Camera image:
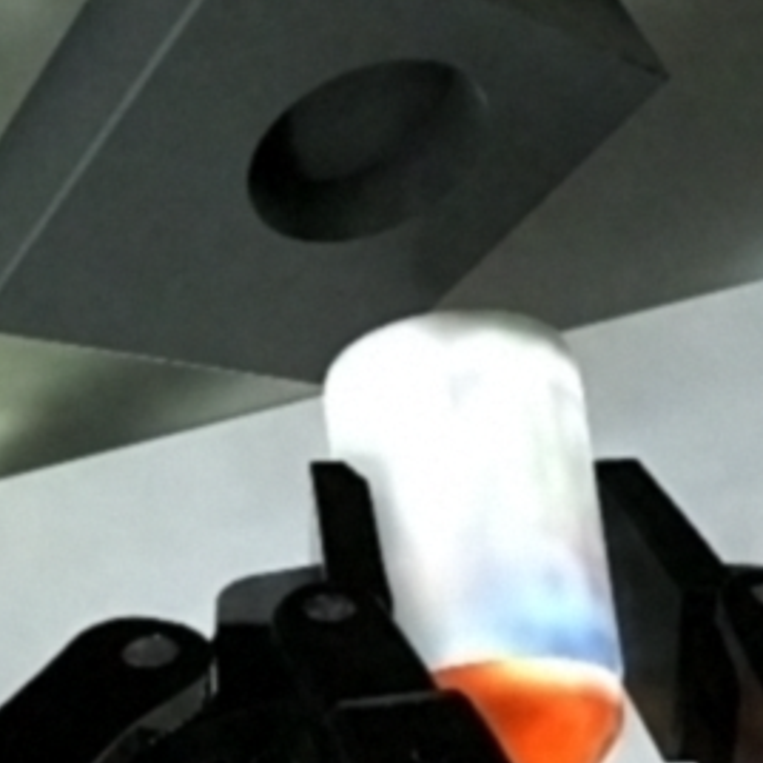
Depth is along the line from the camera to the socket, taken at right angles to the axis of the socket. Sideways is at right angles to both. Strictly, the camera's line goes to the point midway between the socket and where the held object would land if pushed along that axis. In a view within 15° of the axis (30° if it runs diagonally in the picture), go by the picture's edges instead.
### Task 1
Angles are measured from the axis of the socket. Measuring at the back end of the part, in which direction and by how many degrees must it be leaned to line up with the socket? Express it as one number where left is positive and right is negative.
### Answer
-13°
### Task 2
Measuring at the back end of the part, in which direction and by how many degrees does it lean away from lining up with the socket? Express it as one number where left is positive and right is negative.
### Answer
+13°
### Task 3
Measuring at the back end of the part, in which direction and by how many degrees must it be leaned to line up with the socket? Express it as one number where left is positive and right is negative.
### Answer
-13°
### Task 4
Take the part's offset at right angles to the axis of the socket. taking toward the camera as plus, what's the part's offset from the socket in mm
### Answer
-15.0 mm
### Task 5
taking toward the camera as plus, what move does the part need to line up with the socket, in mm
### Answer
+15.0 mm
